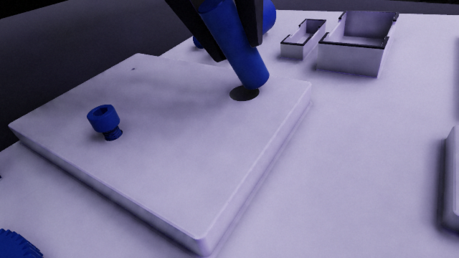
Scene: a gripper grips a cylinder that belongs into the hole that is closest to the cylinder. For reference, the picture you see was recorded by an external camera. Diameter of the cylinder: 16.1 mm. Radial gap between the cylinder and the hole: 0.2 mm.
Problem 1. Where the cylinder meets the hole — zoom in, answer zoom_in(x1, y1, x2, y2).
zoom_in(190, 0, 350, 160)
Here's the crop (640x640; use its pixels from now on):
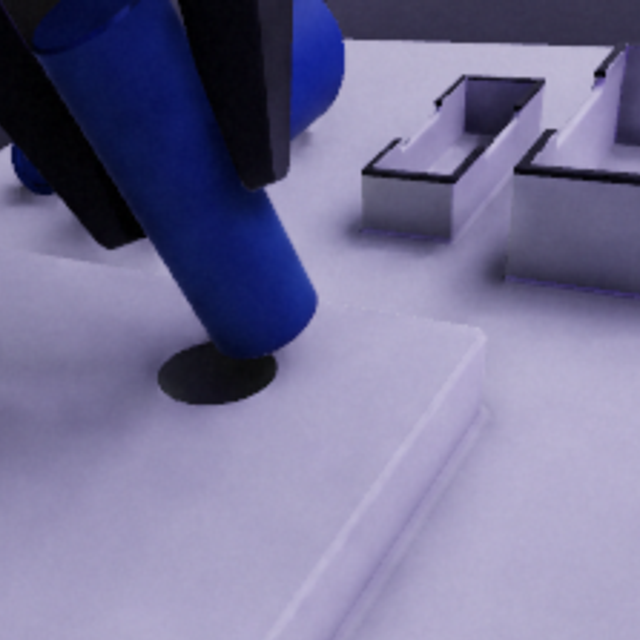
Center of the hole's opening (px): [216, 370]
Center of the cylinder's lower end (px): [265, 320]
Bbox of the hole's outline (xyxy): [157, 340, 276, 404]
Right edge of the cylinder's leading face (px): [318, 298]
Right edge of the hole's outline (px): [276, 364]
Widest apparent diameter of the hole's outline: 119 px
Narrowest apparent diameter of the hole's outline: 62 px
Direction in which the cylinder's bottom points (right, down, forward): [0.47, 0.59, 0.66]
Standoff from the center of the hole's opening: 3.7 mm
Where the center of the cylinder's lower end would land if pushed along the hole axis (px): [267, 342]
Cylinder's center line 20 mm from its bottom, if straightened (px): [255, 184]
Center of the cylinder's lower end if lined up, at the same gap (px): [214, 348]
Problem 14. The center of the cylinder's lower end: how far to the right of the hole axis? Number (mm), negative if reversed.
7.6
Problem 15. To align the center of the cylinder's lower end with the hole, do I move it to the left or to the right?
Left
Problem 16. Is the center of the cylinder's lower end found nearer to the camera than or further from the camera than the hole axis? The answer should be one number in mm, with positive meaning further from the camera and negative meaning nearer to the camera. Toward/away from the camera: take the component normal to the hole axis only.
6.2
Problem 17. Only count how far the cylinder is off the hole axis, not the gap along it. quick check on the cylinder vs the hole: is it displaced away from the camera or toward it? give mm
away from the camera, 6.2 mm
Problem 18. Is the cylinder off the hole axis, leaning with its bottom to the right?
Yes
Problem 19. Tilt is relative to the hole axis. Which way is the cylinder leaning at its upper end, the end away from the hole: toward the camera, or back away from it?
Toward the camera
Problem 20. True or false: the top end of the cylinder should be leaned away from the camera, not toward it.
True
